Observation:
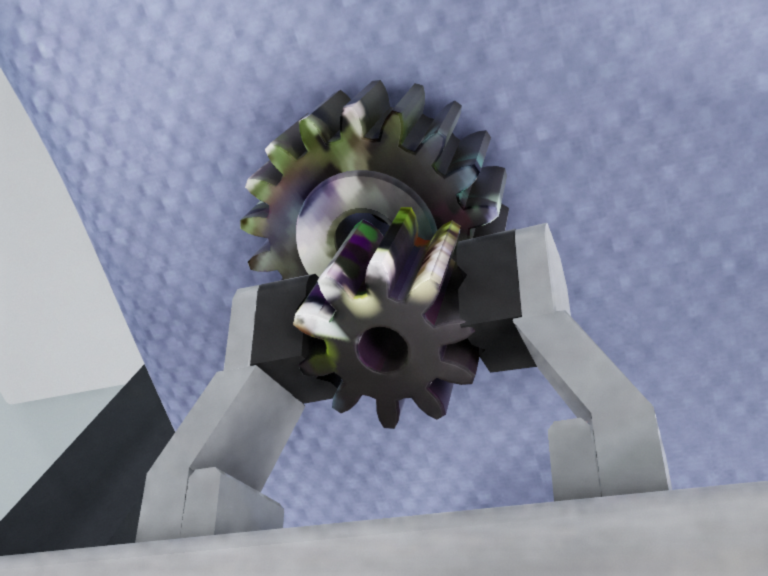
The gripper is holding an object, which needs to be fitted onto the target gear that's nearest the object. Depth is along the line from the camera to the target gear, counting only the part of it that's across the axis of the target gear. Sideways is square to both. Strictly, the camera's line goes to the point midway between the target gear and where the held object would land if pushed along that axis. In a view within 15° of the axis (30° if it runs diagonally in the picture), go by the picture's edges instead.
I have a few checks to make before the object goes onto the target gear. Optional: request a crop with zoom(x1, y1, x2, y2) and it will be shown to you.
zoom(190, 0, 660, 470)
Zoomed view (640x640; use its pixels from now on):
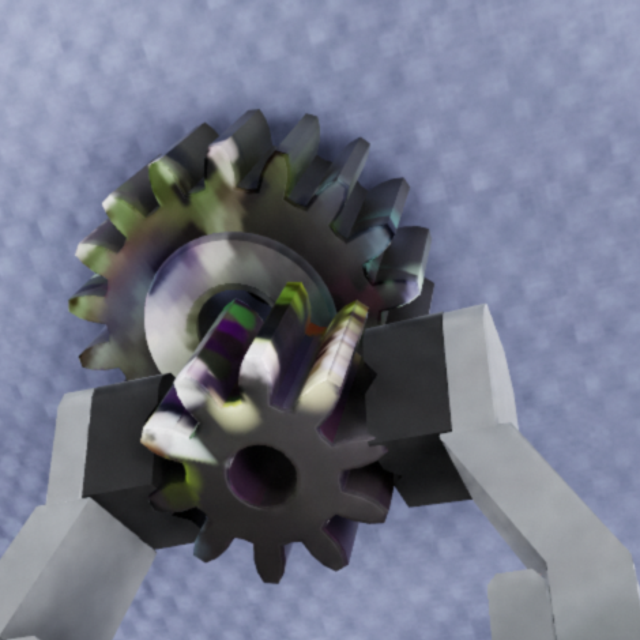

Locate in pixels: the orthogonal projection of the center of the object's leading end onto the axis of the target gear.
(232, 340)

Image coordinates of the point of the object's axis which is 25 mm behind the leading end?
(261, 477)

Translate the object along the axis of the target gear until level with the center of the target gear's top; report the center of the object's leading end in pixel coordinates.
(304, 378)

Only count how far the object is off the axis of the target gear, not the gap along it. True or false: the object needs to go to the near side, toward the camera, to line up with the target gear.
True

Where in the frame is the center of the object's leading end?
(301, 386)

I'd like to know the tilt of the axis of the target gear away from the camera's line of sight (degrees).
26°

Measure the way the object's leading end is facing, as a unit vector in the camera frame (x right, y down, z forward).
[0.21, -0.42, 0.88]
